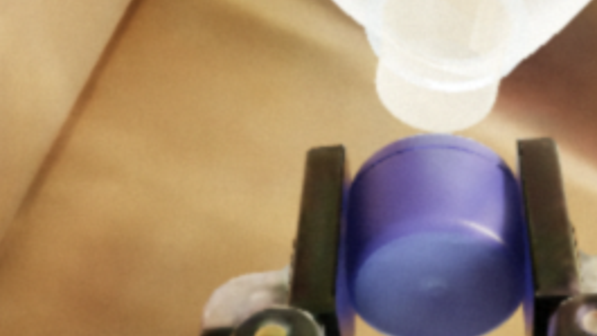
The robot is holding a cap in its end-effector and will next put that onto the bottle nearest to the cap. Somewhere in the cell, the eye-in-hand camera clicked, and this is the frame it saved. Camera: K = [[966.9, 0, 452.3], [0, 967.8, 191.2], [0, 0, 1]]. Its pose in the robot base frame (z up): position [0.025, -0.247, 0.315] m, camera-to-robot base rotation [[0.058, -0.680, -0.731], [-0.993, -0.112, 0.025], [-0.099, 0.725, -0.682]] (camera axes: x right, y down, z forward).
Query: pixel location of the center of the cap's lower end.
(434, 198)

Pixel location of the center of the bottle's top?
(436, 87)

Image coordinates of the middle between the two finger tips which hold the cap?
(434, 181)

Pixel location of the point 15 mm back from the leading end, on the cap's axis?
(436, 260)

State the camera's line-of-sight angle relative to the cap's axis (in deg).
41

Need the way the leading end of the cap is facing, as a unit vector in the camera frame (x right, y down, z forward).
[-0.03, -0.65, 0.76]

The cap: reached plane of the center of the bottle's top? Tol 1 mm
no

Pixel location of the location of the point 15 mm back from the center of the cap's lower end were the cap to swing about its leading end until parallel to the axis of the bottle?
(424, 266)

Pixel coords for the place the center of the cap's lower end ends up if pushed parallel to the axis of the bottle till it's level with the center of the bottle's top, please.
(450, 96)

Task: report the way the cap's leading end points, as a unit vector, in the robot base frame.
[-0.12, 0.12, -0.99]

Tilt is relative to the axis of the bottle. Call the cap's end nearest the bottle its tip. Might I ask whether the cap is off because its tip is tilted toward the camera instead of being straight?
No

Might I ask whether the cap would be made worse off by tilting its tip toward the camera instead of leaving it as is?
No

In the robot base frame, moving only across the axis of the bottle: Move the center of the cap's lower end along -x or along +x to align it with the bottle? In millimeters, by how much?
1.7 mm +x

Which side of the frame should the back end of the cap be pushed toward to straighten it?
Left

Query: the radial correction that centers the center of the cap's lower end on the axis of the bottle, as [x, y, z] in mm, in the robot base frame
[1.7, 2.8, 0.0]

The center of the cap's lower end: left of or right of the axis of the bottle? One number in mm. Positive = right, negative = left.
2.9

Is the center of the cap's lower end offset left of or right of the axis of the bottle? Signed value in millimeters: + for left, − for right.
-2.9

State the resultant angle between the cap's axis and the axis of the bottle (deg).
10
